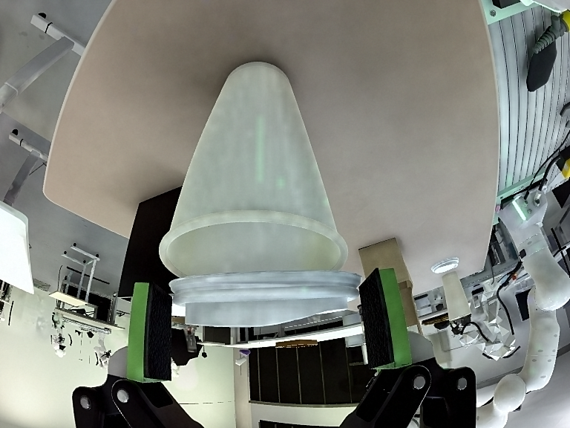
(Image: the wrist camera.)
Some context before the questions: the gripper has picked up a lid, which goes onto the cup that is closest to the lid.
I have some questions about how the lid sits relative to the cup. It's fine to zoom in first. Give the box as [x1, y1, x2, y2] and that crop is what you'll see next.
[160, 78, 510, 428]
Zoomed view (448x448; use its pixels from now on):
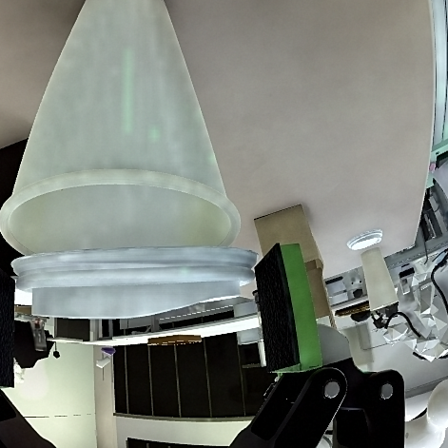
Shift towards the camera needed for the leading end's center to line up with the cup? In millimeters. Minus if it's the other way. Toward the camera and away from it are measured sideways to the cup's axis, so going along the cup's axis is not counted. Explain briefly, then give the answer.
Leading end at (135, 270), cup at (120, 244)
Gap along the axis ≈ 7.6 mm
Pushed straight on, it lands at (134, 251)
Its miss has a component of 7.1 px farther from the camera
Scale that way ≈ 0.93 px/mm
Offset = 7.1 / 0.93 = 7.6 mm
Answer: 7.6
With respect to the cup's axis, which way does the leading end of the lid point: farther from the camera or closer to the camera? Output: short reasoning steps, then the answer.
Leading end at (135, 270)
10 mm back along its center line: (136, 296)
If it were straight, that would be at (136, 295)
The difference has a component of 1.0 px farther from the camera
At about 0.58 px/mm, that's 1.0 / 0.58 = 1.7 mm
Its rear end leans asin(1.7 / 10) = 10° that way, so its leading end points closer to the camera
Answer: closer
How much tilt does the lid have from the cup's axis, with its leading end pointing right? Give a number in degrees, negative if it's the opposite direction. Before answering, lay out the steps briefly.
Leading end at (135, 270)
10 mm back along its center line: (136, 296)
If it were straight, that would be at (136, 295)
The difference has a component of 0.4 px right
At about 2.68 px/mm, that's 0.4 / 2.68 = 0.1 mm
Its rear end leans asin(0.1 / 10) = 1° that way, so its leading end points left
Answer: -1
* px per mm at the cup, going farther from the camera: 1.0
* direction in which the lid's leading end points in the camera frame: [-0.06, -0.91, 0.41]
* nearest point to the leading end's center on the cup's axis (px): (120, 264)
